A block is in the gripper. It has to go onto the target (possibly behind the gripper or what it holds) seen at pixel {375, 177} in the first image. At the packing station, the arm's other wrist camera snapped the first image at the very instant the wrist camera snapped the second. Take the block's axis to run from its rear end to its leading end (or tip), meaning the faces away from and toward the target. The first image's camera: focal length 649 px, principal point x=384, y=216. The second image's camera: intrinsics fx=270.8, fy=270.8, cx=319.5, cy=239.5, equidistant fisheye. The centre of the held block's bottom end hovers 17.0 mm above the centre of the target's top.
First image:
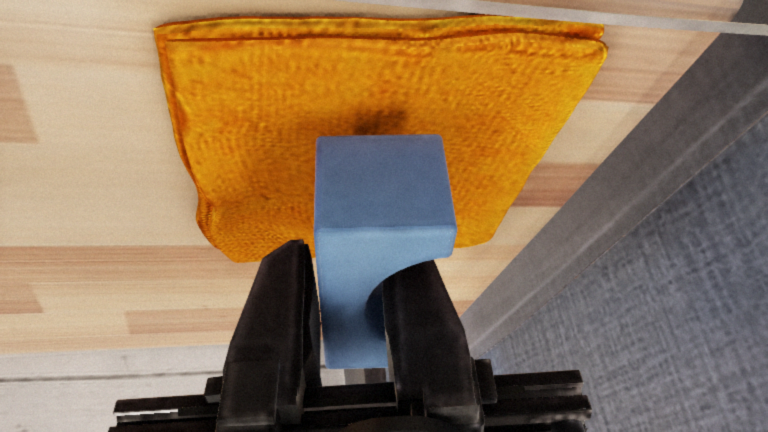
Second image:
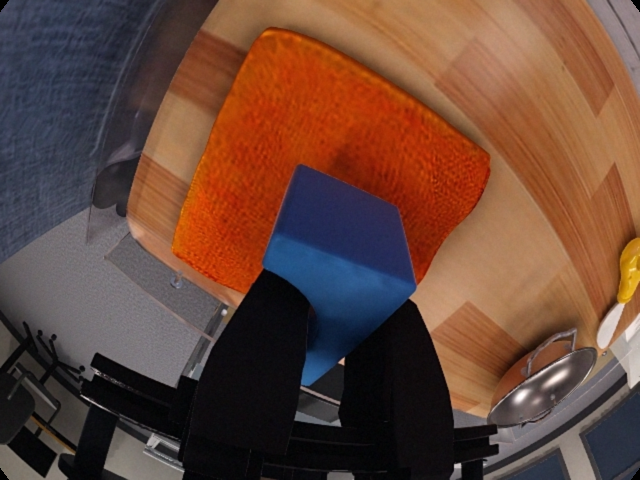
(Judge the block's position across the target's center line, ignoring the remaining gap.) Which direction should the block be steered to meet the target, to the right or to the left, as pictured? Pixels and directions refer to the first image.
It should be steered to the right.
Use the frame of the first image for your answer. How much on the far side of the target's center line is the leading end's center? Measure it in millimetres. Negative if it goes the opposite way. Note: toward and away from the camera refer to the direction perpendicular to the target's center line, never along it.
-8.5
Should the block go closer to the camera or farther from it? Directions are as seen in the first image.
Farther
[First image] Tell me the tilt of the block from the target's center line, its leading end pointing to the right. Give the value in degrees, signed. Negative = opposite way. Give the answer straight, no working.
4
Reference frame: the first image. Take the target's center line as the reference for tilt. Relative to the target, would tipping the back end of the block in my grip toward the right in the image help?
Yes
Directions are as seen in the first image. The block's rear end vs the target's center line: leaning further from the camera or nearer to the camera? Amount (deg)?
12° nearer
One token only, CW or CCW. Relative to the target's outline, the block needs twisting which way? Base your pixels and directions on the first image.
CW
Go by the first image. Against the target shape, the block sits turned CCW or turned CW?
CCW
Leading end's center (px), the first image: x=376, y=215
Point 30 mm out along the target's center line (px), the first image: x=390, y=271
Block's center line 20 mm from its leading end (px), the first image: x=380, y=276
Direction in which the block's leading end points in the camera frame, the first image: [-0.05, -0.76, 0.65]
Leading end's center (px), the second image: x=309, y=258
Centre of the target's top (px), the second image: x=317, y=214
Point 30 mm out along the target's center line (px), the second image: x=307, y=256
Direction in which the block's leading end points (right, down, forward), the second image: [0.08, -0.63, 0.78]
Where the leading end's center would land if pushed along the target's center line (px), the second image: x=314, y=235
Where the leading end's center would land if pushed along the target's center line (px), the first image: x=369, y=162
